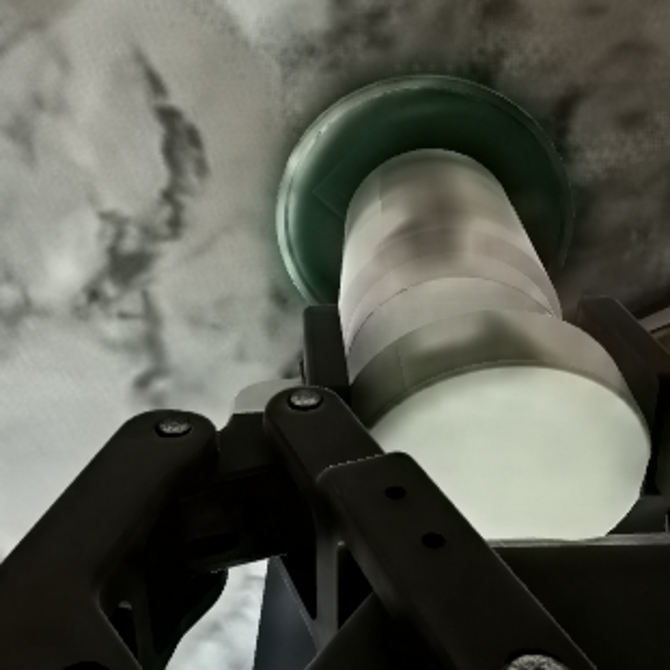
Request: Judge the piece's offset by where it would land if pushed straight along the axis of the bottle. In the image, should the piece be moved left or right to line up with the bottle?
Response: Left
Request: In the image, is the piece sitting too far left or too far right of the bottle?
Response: Right
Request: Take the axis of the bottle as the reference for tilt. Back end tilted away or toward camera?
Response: away
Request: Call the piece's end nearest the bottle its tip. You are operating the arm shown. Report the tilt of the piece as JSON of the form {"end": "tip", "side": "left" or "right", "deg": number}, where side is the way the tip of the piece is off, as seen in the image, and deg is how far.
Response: {"end": "tip", "side": "left", "deg": 3.2}
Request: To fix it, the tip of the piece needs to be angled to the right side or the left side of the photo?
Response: It needs to be angled to the right side.
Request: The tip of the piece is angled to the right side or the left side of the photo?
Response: It is angled to the left side.
